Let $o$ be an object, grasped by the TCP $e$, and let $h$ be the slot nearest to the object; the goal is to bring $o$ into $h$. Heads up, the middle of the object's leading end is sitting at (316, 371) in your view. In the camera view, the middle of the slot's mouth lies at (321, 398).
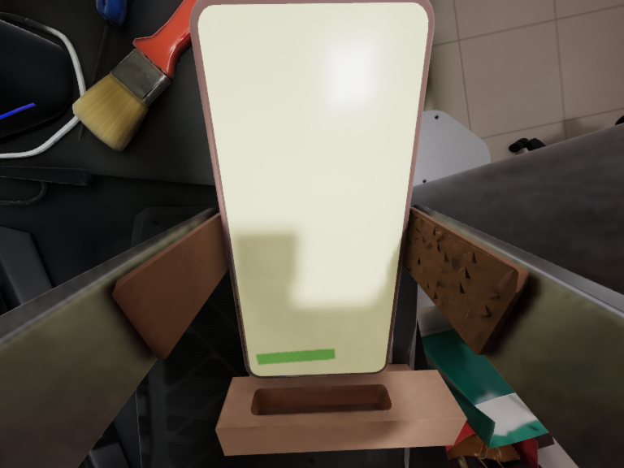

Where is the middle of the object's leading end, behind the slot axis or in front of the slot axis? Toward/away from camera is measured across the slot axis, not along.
behind
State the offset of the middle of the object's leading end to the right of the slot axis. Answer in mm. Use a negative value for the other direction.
-2.7
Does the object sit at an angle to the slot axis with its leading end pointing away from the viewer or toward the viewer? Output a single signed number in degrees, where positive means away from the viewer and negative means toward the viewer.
-4.5
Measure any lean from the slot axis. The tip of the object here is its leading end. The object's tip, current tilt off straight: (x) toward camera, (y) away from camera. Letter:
x
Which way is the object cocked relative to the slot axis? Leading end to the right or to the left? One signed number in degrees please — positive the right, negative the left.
0.7
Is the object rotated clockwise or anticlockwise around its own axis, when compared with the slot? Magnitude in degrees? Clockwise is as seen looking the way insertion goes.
clockwise, 0.5 deg
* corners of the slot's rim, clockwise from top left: (255, 388), (385, 384), (394, 409), (249, 415)
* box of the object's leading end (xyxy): [254, 362, 377, 380]
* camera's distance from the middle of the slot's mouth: 15.0 cm
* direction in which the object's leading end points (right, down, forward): [0.02, 0.95, 0.30]
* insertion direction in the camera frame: [0.01, 0.93, 0.38]
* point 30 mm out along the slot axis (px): (321, 365)
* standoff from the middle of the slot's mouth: 21.1 mm
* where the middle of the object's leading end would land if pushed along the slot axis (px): (316, 394)
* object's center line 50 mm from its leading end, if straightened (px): (317, 300)
